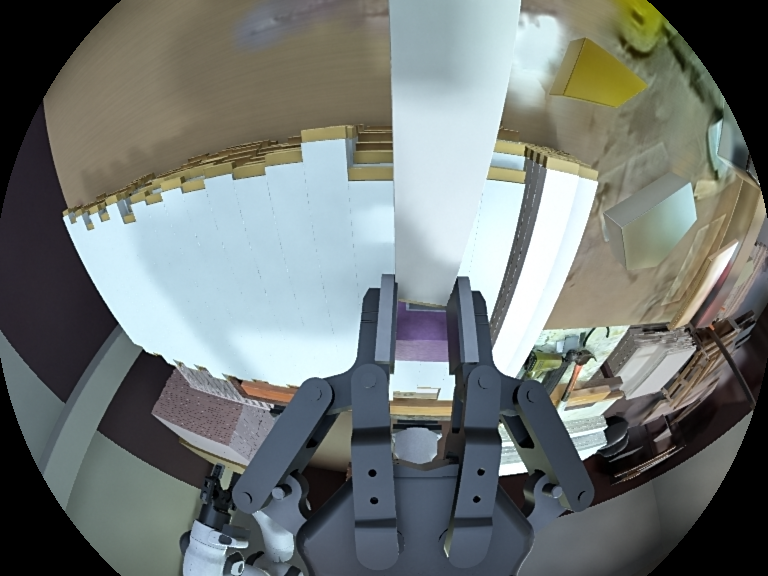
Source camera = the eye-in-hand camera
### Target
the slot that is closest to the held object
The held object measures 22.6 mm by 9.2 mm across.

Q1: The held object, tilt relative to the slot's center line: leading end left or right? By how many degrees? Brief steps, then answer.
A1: Leading end at (421, 300)
50 mm back along its center line: (433, 221)
If it were straight, that would be at (432, 221)
The difference has a component of 1.1 px right
At about 3.27 px/mm, that's 1.1 / 3.27 = 0.3 mm
Its back end leans asin(0.3 / 50) = 0° that way
So: 0 deg
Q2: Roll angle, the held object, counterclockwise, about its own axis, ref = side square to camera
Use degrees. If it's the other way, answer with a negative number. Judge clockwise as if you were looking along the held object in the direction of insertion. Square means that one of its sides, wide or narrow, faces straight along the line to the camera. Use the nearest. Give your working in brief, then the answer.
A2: Across its leading end, its midline runs from (396, 296) to (445, 304)
Square to the camera, that would run from (396, 296) to (445, 304)
So it's rolled about 0°
So: 0
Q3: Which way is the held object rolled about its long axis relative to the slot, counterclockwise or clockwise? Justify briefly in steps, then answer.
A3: Across its leading end, its midline runs from (396, 296) to (445, 304)
Matched to the slot, that would run from (396, 299) to (445, 301)
So it's rolled about 8° clockwise
So: Clockwise
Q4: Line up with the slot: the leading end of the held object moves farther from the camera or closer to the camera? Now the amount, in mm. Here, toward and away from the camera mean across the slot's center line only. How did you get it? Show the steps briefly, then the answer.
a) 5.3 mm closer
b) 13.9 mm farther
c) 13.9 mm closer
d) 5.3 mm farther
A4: Leading end at (421, 300), slot at (433, 299)
Gap along the axis ≈ 21.9 mm
Pushed straight in, it lands at (418, 320)
Its miss has a component of 23.0 px closer to the camera
Scale that way ≈ 1.65 px/mm
Offset = 23.0 / 1.65 = 13.9 mm
So: b
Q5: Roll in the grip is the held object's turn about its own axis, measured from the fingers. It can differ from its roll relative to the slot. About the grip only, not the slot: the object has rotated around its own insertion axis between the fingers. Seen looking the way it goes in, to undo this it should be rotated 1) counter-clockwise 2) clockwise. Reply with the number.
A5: 1
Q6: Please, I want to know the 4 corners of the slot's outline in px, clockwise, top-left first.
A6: (409, 288), (455, 290), (457, 310), (409, 309)
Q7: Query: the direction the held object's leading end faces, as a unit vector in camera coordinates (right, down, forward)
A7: [0.04, 0.52, 0.85]
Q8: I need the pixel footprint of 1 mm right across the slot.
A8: 1.8
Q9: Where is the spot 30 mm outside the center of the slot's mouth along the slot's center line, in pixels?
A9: (440, 268)
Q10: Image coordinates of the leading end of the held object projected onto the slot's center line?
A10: (438, 277)
